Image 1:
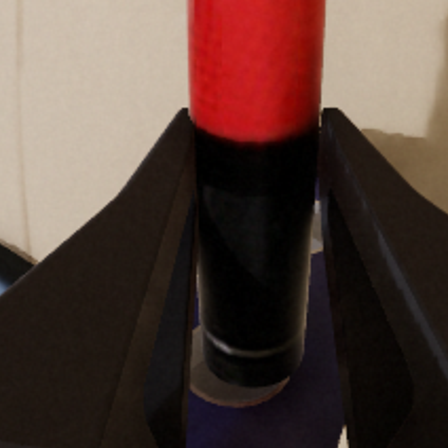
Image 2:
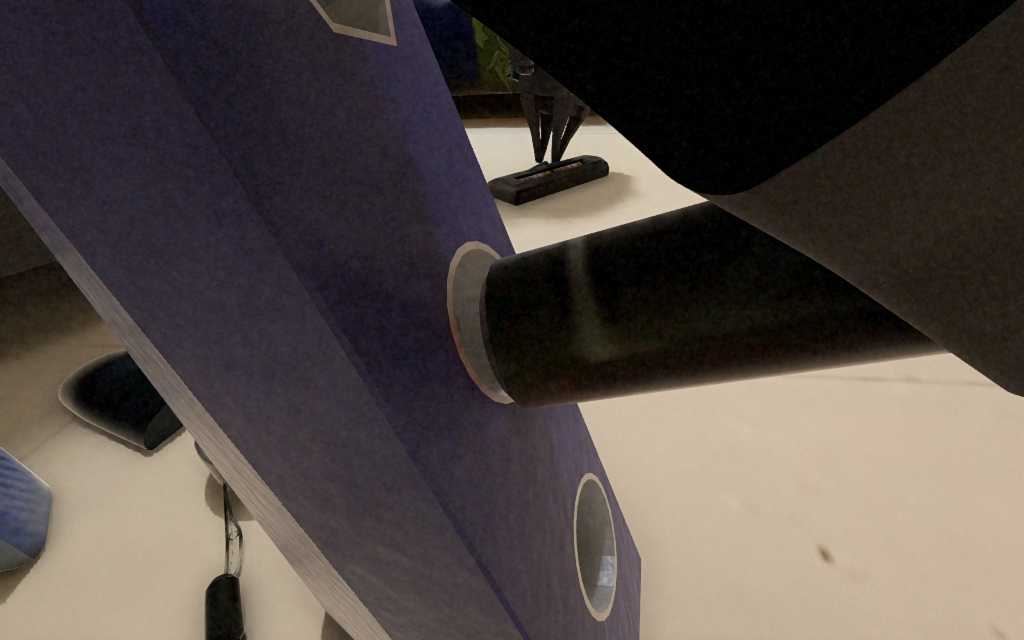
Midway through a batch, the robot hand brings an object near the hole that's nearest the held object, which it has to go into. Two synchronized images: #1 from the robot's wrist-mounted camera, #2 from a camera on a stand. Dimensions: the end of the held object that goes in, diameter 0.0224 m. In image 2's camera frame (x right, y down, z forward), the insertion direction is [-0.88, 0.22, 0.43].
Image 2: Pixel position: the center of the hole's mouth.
(496, 320)

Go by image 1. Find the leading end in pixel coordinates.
(252, 354)

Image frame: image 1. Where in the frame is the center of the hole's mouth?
(234, 360)

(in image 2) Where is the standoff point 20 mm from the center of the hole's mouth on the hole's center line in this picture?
(620, 289)

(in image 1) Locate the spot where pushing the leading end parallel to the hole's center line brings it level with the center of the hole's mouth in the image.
(251, 361)

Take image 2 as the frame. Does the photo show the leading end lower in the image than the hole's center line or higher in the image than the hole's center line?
Lower

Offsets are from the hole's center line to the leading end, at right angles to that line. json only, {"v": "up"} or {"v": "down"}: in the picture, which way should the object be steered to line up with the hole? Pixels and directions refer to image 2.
{"v": "up"}

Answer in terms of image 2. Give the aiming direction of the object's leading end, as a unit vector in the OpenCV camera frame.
[-0.92, 0.20, 0.34]

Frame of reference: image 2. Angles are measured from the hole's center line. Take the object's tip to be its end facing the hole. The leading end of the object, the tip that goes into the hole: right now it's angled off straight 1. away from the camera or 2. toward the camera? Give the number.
2

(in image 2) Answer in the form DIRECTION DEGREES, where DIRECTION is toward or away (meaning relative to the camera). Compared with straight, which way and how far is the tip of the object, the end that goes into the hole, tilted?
toward 6

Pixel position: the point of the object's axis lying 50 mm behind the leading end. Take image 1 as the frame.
(253, 180)

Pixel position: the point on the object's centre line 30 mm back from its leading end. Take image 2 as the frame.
(727, 289)

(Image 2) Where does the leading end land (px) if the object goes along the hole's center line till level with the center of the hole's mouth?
(491, 338)

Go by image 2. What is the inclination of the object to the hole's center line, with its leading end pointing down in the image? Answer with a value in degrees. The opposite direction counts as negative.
-1

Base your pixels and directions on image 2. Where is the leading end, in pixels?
(507, 334)

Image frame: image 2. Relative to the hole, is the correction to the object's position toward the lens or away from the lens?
Away from the lens

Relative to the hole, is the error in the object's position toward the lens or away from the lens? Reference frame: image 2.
Toward the lens

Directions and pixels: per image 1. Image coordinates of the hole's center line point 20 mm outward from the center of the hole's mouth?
(238, 308)
